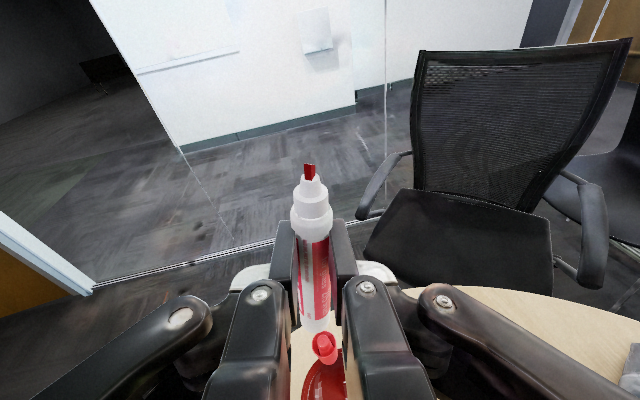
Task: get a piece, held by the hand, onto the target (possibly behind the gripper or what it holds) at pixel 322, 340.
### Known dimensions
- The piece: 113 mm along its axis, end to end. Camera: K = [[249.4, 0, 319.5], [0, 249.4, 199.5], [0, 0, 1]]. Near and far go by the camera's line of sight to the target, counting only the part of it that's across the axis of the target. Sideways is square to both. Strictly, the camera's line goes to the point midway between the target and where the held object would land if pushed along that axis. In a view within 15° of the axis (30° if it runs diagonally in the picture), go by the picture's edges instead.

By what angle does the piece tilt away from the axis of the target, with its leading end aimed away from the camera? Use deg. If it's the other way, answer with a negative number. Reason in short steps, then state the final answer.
Leading end at (315, 318)
50 mm back along its center line: (313, 271)
If it were straight, that would be at (296, 272)
The difference has a component of 6.0 px closer to the camera
At about 1.66 px/mm, that's 6.0 / 1.66 = 3.6 mm
Its back end leans asin(3.6 / 50) = 4° that way, so its leading end points farther from the camera
=> 4
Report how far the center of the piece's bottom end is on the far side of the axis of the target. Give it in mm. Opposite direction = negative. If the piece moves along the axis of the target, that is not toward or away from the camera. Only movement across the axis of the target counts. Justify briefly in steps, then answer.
Leading end at (315, 318), target at (322, 340)
Gap along the axis ≈ 40.6 mm
Pushed straight on, it lands at (325, 344)
Its miss has a component of 5.1 px closer to the camera
Scale that way ≈ 1.43 px/mm
Offset = 5.1 / 1.43 = 3.6 mm
=> -3.6
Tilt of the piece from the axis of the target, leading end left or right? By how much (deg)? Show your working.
Leading end at (315, 318)
50 mm back along its center line: (313, 271)
If it were straight, that would be at (296, 272)
The difference has a component of 16.2 px right
At about 2.05 px/mm, that's 16.2 / 2.05 = 7.9 mm
Its back end leans asin(7.9 / 50) = 9° that way, so its leading end points left
=> left, 9 degrees
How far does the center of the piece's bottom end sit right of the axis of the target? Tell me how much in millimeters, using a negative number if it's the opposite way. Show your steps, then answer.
Leading end at (315, 318), target at (322, 340)
Gap along the axis ≈ 40.6 mm
Pushed straight on, it lands at (325, 344)
Its miss has a component of 1.5 px right
Scale that way ≈ 1.41 px/mm
Offset = 1.5 / 1.41 = 1.1 mm
=> 1.1
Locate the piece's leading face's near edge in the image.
(320, 332)
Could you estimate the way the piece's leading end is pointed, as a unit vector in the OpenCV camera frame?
[0.01, 0.77, 0.64]
